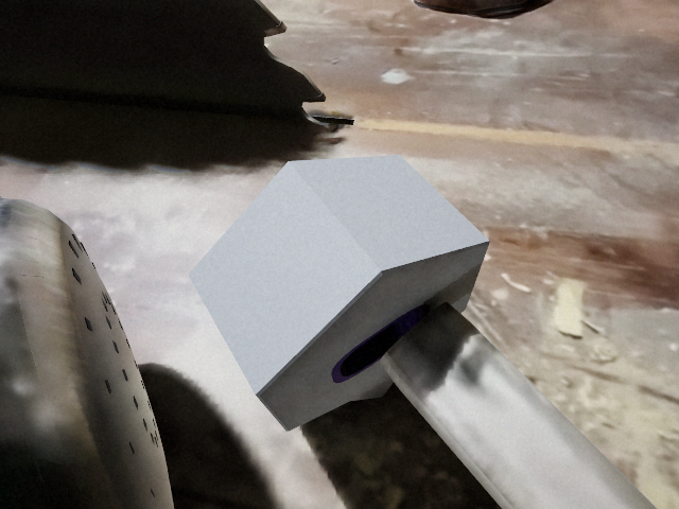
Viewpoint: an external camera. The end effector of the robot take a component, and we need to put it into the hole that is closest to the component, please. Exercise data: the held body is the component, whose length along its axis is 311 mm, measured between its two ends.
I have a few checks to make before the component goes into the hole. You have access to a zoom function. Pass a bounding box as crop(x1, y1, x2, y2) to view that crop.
crop(260, 159, 610, 509)
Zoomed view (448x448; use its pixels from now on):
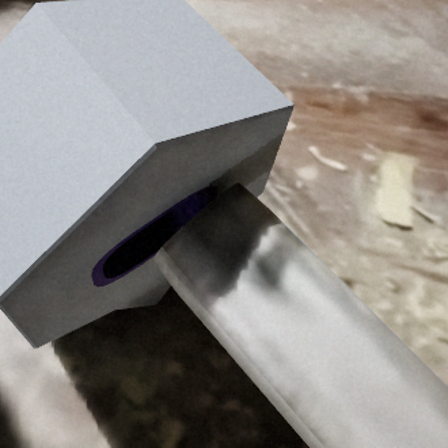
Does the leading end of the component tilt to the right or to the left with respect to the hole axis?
Left
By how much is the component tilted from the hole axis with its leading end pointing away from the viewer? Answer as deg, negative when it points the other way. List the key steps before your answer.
If it were straight, the component would be seen about 74° from end-on
It's seen about 82° from end-on
Its rear end leans 82 - 74 = 8° away from the viewer, so its leading end points toward the viewer
Answer: -8
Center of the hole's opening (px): (156, 236)
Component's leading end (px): (194, 220)
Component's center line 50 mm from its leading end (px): (378, 415)
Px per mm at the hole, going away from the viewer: 1.3
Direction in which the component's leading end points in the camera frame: [-0.64, -0.68, 0.35]
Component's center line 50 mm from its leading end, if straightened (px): (369, 434)
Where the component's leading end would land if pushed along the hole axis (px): (187, 212)
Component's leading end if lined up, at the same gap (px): (163, 245)
